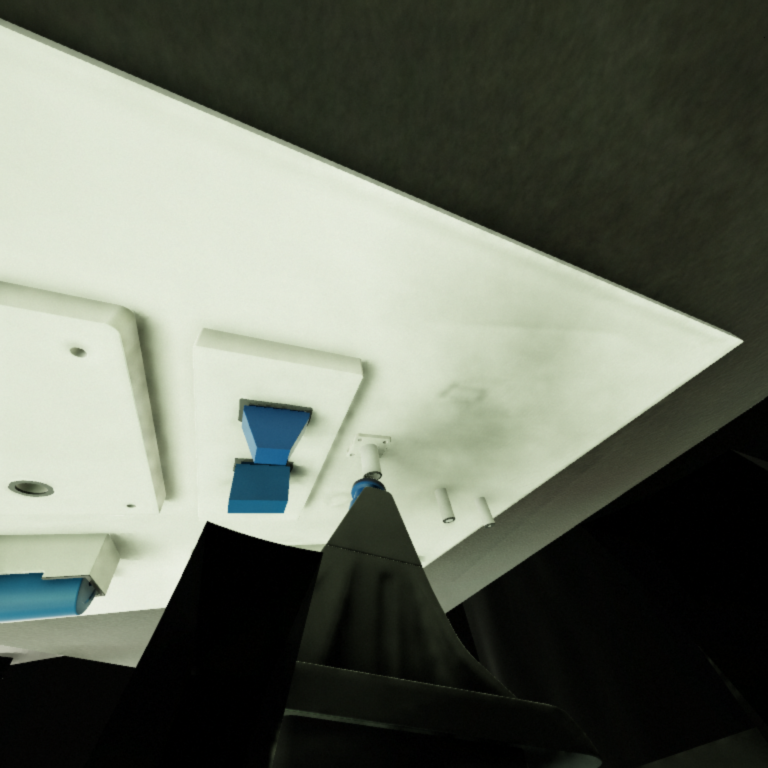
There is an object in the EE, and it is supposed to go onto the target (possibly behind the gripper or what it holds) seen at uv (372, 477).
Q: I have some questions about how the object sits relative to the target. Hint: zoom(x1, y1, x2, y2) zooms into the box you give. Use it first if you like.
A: zoom(310, 420, 410, 520)
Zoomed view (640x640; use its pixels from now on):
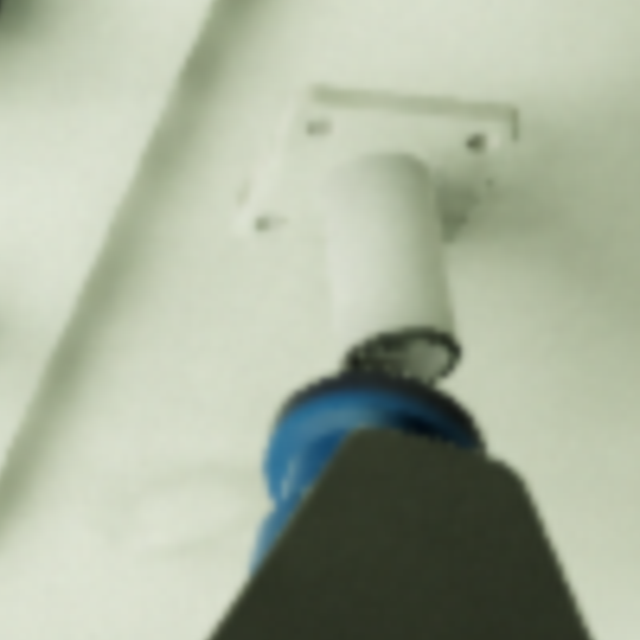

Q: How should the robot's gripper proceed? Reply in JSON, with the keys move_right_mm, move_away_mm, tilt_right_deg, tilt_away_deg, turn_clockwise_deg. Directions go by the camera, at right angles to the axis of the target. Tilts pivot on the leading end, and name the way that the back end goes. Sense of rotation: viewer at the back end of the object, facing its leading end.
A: {"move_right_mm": 2.2, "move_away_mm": 2.8, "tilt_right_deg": 13, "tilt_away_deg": 19, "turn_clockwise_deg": 0}

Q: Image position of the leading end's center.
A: x=378, y=445

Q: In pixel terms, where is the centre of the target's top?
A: x=401, y=366

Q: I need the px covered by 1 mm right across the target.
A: 14.6

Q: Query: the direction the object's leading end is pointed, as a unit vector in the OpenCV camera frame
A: [0.08, -0.46, 0.88]

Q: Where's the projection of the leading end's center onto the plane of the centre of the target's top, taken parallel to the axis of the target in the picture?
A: x=366, y=352
